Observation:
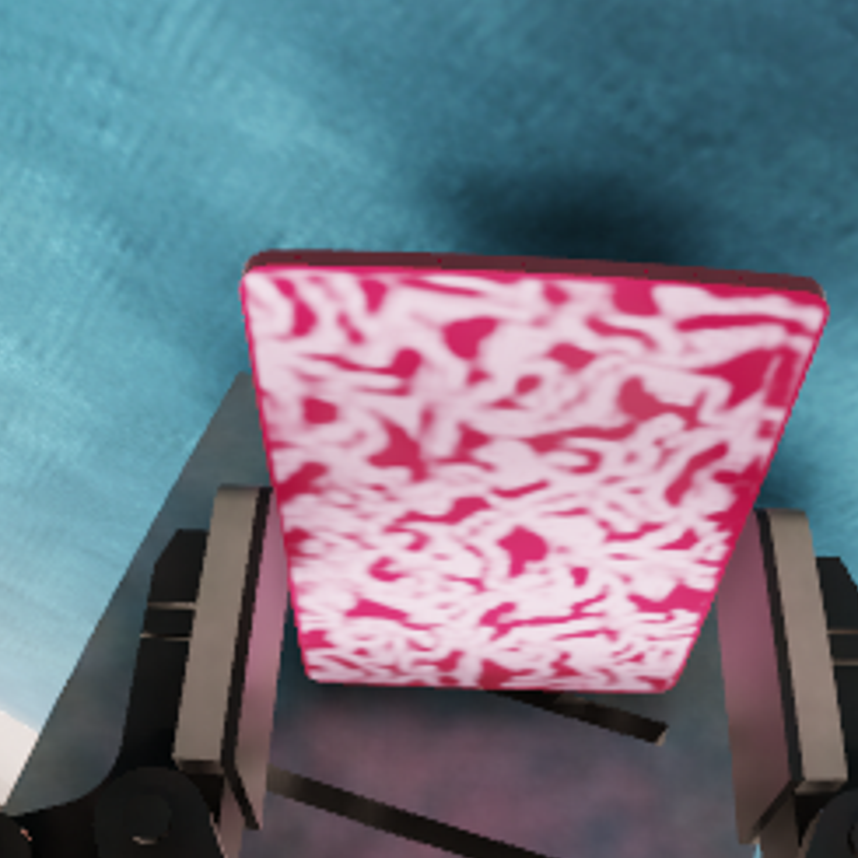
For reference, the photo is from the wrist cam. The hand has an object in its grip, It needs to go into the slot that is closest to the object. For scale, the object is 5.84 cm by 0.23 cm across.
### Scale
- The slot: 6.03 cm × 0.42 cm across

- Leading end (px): [490, 682]
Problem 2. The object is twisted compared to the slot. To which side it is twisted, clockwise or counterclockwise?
Counterclockwise
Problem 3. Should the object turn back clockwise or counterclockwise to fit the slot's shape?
clockwise
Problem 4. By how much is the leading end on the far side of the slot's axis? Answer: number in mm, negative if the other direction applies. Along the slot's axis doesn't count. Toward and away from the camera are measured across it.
-2.8
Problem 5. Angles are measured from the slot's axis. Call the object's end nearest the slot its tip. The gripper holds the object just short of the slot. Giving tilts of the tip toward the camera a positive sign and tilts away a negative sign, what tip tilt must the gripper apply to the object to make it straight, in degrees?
+2°
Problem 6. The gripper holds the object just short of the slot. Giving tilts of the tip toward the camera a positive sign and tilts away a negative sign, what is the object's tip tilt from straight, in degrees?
-2°
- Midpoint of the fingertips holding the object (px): [509, 549]
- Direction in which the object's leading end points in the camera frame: [-0.03, 0.54, 0.84]
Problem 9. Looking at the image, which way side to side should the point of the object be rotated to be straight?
Left
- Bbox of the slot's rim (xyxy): [313, 614, 667, 746]
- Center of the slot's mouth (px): [491, 680]
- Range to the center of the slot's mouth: 18.6 cm
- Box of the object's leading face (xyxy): [311, 668, 667, 693]
